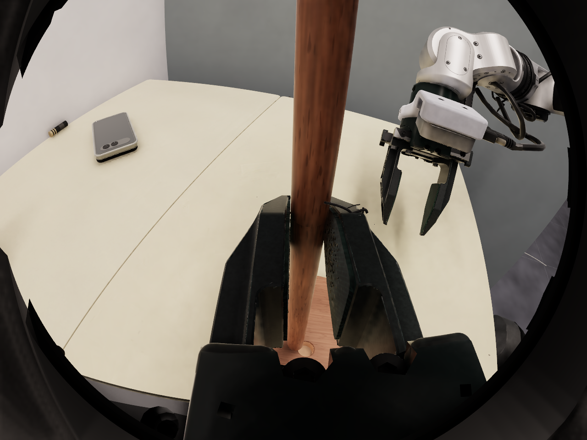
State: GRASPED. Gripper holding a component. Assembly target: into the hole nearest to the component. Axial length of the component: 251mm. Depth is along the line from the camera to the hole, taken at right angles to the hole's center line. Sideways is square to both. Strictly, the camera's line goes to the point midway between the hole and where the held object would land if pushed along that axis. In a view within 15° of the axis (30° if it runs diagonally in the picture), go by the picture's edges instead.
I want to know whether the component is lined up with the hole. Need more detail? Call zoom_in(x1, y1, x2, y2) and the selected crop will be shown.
zoom_in(240, 300, 340, 400)
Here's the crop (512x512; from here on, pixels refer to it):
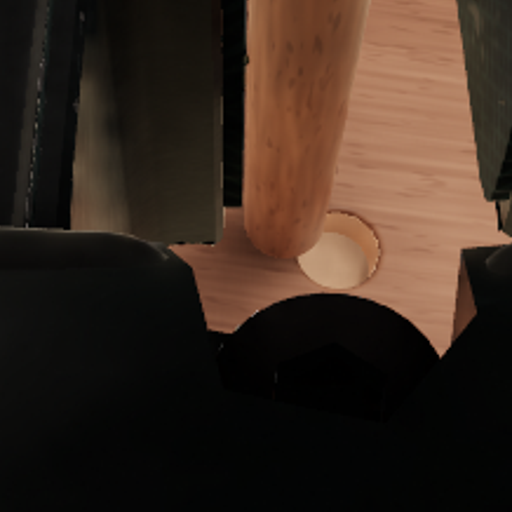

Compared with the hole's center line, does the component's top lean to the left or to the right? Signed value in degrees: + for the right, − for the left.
-2.6

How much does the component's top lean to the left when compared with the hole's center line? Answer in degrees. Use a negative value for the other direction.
2.6

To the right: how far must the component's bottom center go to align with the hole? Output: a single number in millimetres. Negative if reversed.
9.1

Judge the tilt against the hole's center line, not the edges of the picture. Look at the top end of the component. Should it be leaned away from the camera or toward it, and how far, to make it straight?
Away from the camera, 6.2 degrees

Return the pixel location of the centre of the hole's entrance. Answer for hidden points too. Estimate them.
[338, 248]

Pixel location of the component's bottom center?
[284, 221]

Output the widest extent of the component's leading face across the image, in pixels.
79

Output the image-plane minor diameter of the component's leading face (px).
74

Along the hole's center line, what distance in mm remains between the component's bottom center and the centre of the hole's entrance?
3.2 mm

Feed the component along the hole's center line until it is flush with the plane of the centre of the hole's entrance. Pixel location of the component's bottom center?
[282, 228]

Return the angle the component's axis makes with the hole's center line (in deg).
6.8
